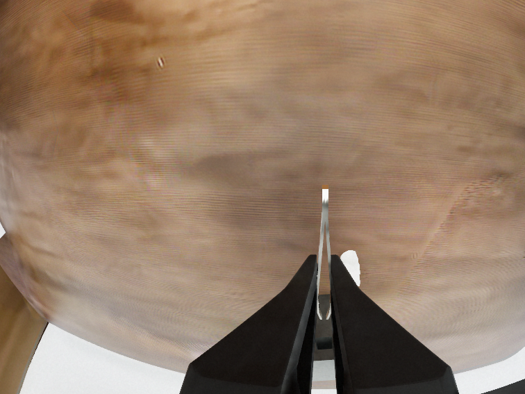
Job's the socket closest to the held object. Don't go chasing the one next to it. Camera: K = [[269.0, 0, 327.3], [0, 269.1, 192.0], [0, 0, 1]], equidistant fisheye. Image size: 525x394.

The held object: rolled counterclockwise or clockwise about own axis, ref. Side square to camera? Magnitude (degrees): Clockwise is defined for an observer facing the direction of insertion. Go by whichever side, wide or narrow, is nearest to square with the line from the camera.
1° counterclockwise
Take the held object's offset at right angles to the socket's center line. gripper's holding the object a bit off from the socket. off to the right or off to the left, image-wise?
to the right
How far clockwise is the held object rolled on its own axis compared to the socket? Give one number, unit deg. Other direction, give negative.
2
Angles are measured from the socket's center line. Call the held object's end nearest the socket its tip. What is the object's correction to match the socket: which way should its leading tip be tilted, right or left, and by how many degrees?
Right, 3 degrees
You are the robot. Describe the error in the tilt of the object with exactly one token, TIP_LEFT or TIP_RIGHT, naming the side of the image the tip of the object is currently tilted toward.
TIP_LEFT
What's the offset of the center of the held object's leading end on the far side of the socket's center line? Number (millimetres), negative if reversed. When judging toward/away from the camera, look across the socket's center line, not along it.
-2
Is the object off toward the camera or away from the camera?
toward the camera
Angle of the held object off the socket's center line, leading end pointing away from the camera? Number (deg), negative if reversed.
2
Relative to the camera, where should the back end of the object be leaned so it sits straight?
Away from the camera
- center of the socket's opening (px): (323,343)
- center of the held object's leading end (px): (324,317)
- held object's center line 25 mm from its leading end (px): (324,291)
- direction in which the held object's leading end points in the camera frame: [-0.01, 0.83, 0.56]
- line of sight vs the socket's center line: 25°
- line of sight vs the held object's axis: 29°
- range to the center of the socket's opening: 18.1 cm
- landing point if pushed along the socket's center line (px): (327,345)
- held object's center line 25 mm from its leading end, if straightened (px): (321,290)
